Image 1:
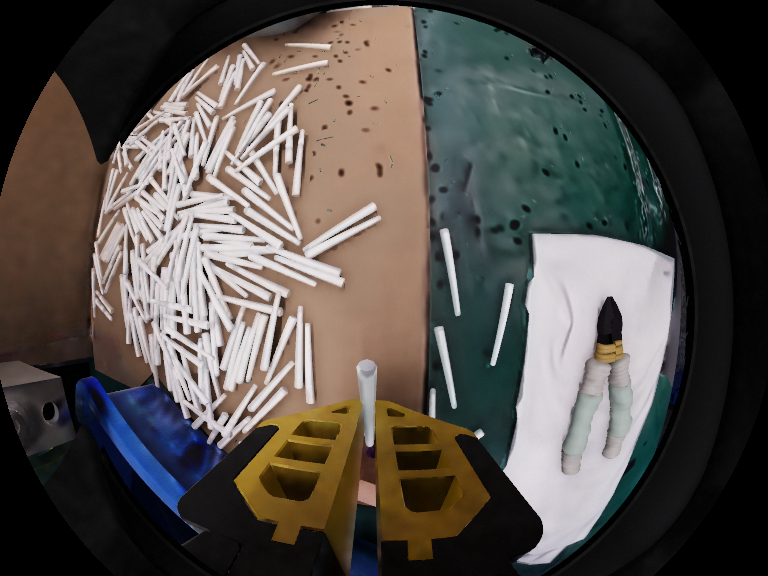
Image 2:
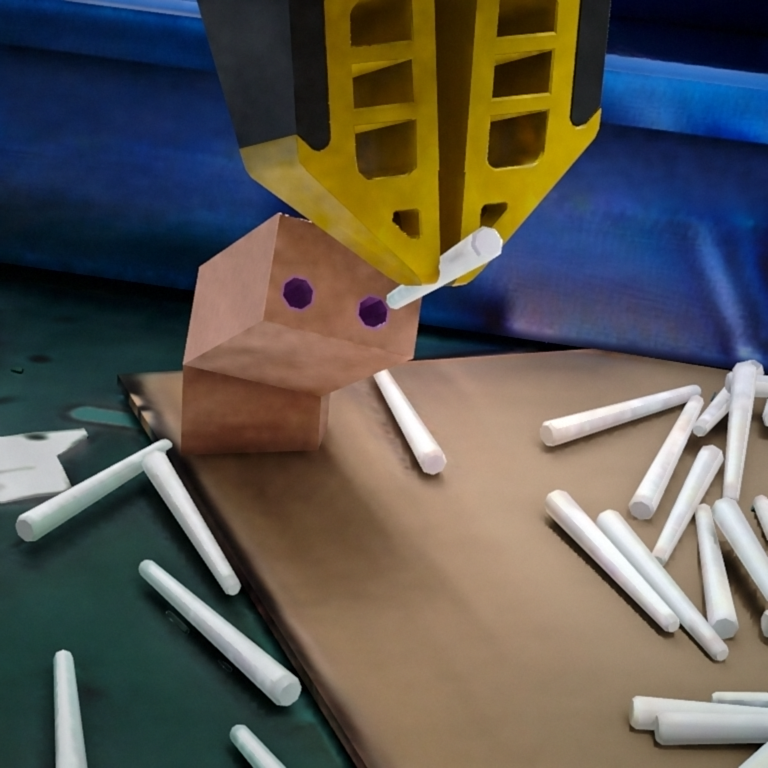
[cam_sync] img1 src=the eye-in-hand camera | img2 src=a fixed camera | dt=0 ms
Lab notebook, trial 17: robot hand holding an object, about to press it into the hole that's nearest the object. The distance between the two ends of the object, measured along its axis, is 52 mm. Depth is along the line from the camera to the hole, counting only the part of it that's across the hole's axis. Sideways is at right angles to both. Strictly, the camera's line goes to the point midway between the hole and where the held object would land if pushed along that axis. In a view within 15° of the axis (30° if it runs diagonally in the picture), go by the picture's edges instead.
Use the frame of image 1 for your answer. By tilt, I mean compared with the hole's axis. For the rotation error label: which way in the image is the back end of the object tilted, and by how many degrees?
Right, 5°
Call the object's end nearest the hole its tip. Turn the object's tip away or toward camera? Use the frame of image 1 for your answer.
toward
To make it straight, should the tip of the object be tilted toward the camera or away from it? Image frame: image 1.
The tip should be tilted 2° toward the camera.
